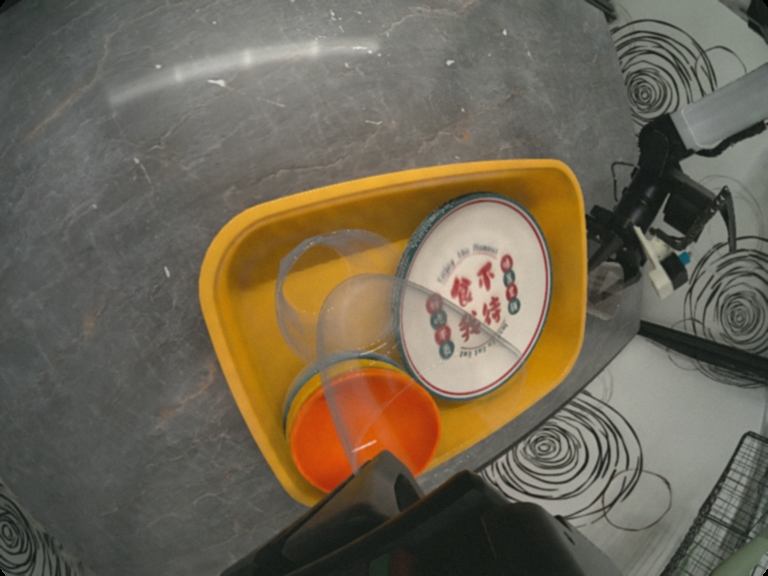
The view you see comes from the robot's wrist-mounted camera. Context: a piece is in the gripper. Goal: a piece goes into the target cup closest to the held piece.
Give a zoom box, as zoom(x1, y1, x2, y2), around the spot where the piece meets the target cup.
zoom(250, 220, 530, 500)
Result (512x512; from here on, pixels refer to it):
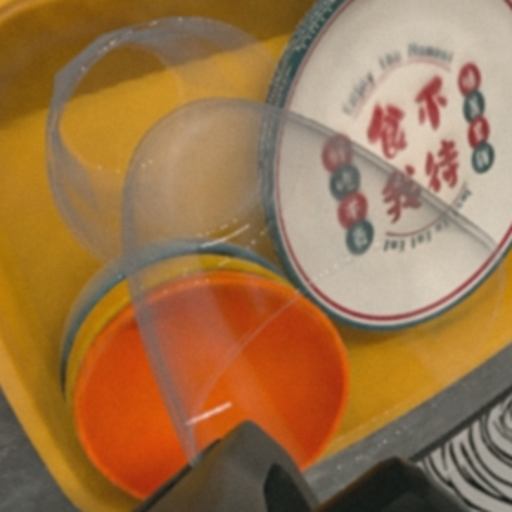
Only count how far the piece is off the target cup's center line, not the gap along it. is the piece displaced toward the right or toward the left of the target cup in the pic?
toward the right
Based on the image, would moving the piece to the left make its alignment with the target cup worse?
No
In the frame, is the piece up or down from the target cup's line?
It's down from the line in the frame.
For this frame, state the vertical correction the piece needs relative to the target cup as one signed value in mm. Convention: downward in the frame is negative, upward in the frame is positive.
+2.6 mm
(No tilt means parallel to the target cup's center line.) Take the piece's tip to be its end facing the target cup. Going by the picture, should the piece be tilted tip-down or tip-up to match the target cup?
tip-down
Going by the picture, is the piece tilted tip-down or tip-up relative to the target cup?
tip-up
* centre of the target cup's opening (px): (185, 155)
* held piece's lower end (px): (203, 170)
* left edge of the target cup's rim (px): (54, 170)
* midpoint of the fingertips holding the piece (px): (246, 459)
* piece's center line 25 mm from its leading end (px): (239, 218)
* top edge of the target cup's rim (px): (182, 23)
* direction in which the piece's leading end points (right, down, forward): [-0.42, -0.44, 0.80]
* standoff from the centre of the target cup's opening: 8.6 mm
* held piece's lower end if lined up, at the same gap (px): (195, 163)
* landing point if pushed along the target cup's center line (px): (193, 163)
